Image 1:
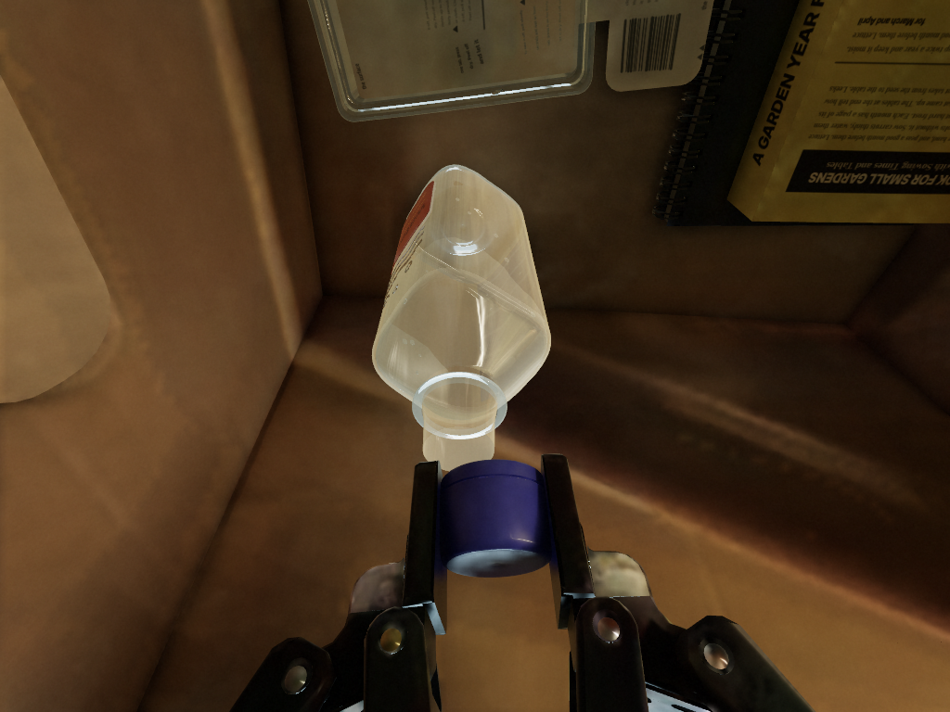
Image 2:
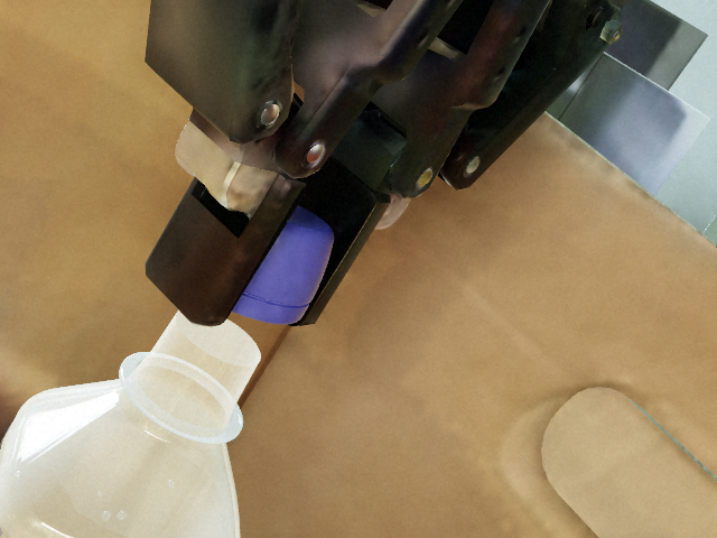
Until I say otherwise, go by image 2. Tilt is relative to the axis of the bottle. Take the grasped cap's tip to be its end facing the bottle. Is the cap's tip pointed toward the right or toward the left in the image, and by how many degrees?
Toward the right, 8.7°
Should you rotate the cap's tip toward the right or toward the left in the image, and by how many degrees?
Toward the left, 8.7°
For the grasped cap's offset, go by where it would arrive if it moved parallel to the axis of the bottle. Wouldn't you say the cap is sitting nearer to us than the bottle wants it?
Yes
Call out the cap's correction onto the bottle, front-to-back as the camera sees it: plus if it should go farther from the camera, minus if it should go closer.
+12.0 mm
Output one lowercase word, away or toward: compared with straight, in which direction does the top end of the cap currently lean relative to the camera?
away
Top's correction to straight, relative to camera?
5.7° toward the camera.
